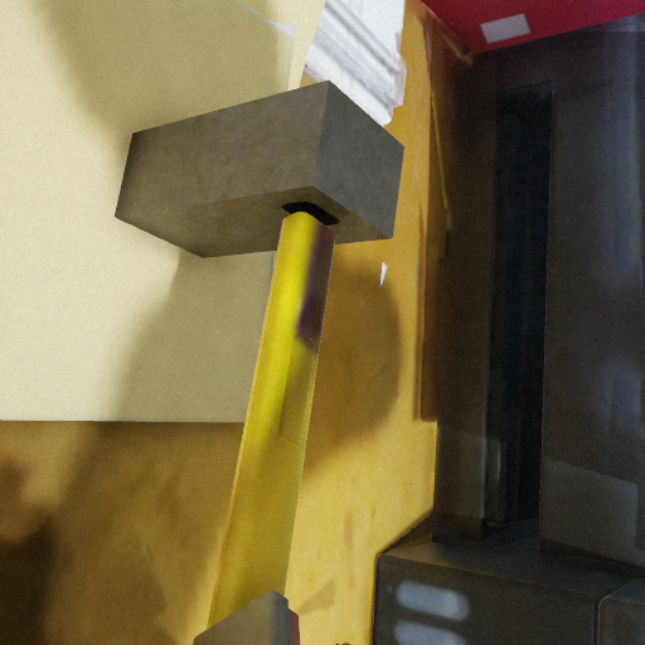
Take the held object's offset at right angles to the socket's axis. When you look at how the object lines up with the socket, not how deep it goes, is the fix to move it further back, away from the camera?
Yes
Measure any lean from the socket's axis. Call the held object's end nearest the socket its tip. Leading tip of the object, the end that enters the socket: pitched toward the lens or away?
Away
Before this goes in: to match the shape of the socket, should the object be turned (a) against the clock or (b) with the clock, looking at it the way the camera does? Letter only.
b
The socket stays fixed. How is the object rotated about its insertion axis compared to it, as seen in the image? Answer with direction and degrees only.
counterclockwise 11 degrees
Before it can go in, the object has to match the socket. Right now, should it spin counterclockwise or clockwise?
clockwise
